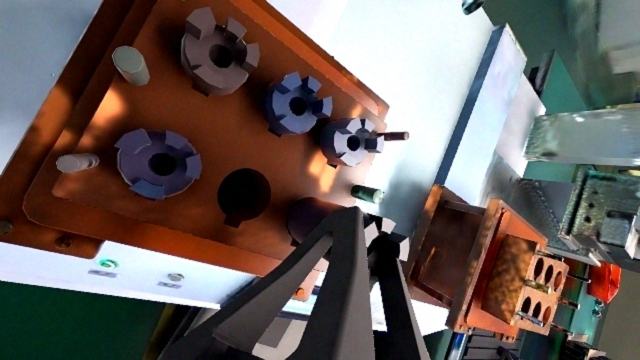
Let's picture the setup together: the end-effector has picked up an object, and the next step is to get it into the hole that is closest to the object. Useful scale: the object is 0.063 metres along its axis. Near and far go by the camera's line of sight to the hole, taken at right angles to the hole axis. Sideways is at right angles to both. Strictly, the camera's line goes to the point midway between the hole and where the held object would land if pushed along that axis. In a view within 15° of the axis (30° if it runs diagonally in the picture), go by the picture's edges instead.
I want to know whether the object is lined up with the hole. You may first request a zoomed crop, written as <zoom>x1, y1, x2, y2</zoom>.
<zoom>270, 150, 420, 300</zoom>
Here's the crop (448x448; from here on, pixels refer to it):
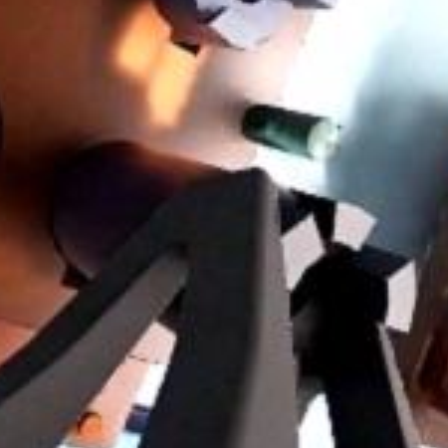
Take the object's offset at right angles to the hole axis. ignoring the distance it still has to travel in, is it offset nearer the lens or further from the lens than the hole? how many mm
nearer the lens, 3 mm
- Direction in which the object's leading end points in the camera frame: [-0.50, -0.08, 0.86]
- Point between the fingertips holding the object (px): (284, 237)
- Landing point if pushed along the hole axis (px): (102, 201)
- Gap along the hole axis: 7 mm
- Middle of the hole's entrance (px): (110, 217)
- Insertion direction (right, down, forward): [-0.49, -0.12, 0.86]
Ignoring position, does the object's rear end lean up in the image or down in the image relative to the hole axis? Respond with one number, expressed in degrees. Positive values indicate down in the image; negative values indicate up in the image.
-2
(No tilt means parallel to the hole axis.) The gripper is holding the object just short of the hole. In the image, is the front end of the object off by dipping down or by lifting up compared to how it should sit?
down
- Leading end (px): (117, 209)
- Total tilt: 3°
